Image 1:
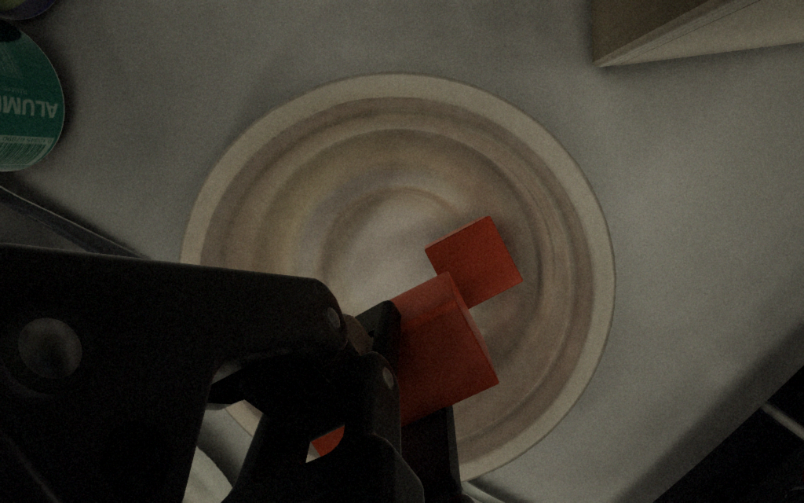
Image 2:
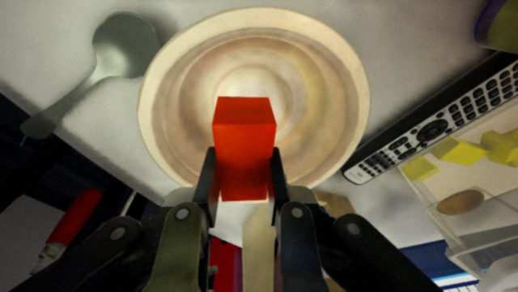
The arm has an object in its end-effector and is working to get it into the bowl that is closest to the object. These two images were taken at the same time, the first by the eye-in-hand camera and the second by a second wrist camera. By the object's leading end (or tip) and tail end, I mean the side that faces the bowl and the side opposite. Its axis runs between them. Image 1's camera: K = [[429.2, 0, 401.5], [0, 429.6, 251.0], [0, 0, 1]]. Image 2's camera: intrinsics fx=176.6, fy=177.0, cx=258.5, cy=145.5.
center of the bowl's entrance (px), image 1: (393, 304)
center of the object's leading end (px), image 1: (391, 342)
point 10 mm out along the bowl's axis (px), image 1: (392, 314)
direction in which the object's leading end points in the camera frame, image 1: [0.03, -0.23, 0.97]
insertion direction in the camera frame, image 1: [0.03, -0.21, 0.98]
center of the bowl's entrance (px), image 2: (259, 143)
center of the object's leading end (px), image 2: (243, 138)
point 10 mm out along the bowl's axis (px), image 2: (261, 153)
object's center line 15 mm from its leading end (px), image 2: (244, 153)
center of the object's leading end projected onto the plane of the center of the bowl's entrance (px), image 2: (243, 136)
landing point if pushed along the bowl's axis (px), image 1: (392, 339)
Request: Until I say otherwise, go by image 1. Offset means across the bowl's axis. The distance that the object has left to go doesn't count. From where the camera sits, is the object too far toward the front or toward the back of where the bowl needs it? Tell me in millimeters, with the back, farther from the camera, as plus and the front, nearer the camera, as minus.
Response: +13.6 mm
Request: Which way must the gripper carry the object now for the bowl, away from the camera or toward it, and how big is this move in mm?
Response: Toward the camera, 13.6 mm.
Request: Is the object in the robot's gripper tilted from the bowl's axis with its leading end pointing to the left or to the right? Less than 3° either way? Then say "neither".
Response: neither
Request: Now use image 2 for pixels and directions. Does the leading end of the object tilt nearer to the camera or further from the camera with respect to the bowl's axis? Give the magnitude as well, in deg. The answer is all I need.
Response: further, 1°
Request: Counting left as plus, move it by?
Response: -10.9 mm
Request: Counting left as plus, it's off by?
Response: 10.9 mm
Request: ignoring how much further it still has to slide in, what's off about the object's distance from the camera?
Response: it's too close
